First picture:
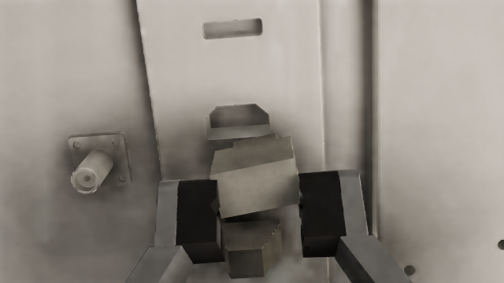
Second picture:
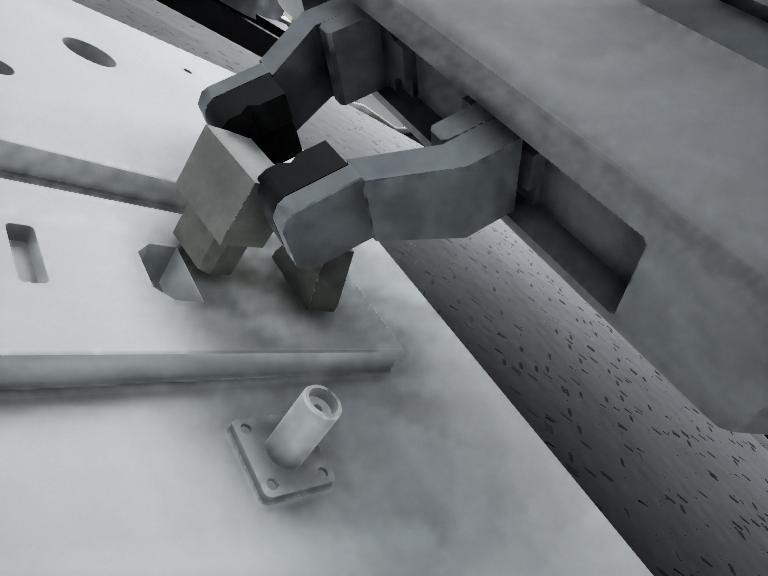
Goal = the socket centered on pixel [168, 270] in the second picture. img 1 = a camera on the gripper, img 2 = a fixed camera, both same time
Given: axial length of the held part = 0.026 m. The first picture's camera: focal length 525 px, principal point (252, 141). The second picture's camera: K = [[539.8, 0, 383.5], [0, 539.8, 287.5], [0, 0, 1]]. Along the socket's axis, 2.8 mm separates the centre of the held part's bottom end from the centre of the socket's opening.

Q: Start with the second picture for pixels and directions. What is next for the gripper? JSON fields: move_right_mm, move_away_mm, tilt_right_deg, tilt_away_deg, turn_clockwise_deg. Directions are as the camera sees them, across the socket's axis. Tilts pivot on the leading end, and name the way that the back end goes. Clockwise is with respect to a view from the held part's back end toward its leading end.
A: {"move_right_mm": -3.9, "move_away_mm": -9.0, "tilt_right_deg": -1, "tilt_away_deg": 0, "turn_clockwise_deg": 0}
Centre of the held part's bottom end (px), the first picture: (257, 150)
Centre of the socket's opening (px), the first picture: (237, 121)
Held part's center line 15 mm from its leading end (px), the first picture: (257, 170)
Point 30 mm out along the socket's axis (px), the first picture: (232, 159)
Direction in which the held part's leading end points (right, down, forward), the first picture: [0.02, -0.35, 0.94]
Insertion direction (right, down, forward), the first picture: [0.02, -0.34, 0.94]
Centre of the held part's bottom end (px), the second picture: (199, 250)
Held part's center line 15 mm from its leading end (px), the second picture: (228, 199)
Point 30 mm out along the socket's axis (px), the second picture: (228, 156)
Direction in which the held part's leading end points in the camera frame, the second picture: [-0.56, 0.73, 0.39]
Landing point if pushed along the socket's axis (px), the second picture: (194, 259)
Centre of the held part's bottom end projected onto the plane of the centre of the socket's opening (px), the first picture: (257, 146)
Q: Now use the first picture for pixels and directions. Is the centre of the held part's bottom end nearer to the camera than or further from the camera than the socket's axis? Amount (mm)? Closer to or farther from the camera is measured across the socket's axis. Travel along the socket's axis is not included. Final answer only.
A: 7 mm further
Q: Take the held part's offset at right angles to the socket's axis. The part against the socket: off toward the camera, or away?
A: away
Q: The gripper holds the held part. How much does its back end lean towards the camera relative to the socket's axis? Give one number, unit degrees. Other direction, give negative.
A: -1
